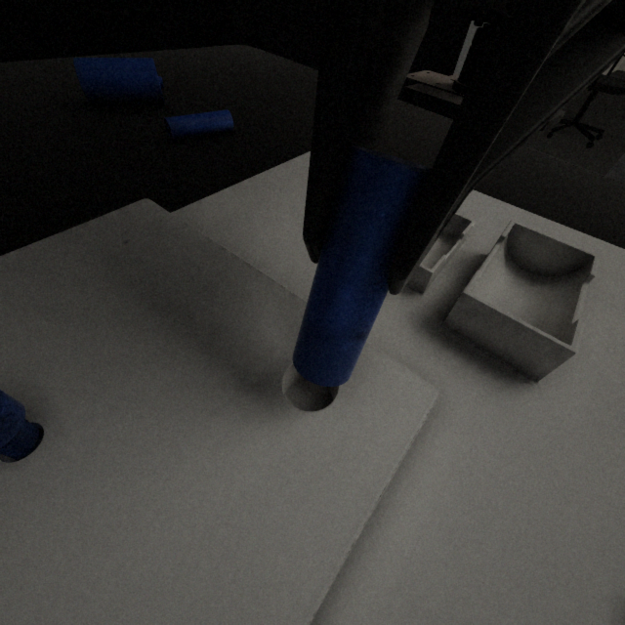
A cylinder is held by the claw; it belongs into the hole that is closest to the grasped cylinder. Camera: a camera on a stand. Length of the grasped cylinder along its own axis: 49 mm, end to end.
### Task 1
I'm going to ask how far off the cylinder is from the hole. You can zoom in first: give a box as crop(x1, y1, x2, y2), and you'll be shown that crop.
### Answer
crop(140, 150, 530, 540)
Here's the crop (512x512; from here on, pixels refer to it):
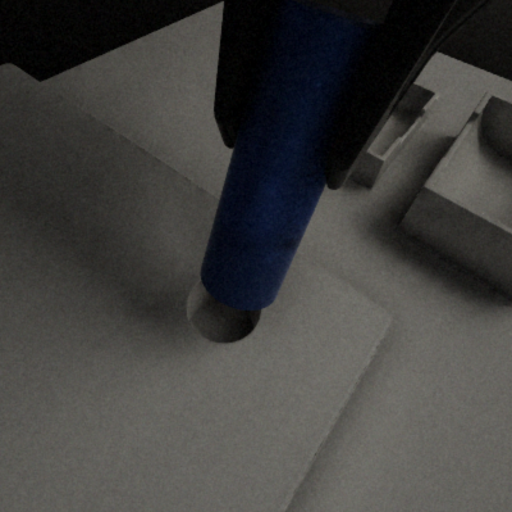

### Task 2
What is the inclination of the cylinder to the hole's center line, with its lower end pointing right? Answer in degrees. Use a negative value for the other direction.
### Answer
-6

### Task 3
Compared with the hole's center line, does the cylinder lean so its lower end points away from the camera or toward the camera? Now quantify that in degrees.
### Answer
Toward, 17 degrees

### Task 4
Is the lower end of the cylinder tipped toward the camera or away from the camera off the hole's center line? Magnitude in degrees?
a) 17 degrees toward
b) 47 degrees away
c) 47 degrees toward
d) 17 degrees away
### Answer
a

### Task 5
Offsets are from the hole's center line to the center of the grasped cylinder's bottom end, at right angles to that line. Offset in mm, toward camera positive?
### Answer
1.3 mm

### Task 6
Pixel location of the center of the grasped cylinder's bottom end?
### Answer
(238, 281)

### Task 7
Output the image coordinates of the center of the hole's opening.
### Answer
(224, 306)

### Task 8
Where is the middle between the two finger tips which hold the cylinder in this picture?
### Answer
(282, 155)

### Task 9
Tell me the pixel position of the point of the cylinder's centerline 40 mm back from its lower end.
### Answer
(309, 77)

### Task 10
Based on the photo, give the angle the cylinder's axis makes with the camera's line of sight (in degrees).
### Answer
49 degrees

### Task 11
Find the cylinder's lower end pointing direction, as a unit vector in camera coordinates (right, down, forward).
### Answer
[-0.23, 0.81, 0.54]

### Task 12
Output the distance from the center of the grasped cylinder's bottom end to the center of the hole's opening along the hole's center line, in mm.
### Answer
14.0 mm

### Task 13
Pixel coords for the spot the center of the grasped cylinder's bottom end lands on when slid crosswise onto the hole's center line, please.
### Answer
(229, 273)

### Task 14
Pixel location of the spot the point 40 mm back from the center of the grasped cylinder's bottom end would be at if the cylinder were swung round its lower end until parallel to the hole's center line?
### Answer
(273, 109)

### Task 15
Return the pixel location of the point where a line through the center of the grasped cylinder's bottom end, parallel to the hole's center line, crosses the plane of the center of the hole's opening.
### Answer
(232, 313)

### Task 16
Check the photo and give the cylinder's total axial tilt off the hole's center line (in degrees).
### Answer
19 degrees
